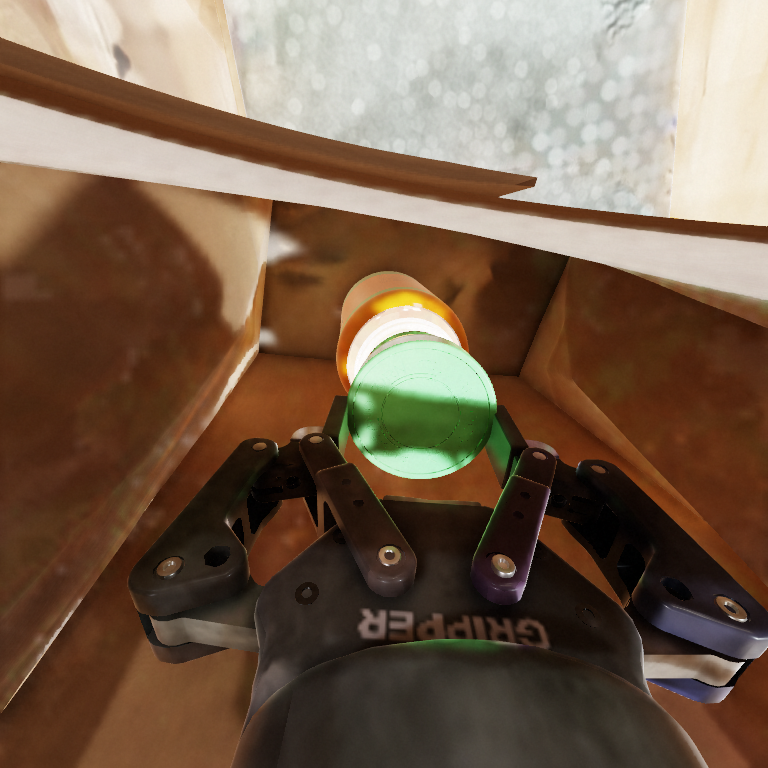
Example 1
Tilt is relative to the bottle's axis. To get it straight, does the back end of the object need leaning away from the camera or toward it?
Away from the camera
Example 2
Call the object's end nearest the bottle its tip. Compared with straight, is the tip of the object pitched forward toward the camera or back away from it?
The tip is pitched back away from the camera.
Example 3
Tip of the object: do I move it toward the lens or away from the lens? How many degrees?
Toward the lens, 7°
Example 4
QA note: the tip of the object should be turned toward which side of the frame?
Left
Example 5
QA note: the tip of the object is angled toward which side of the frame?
Right
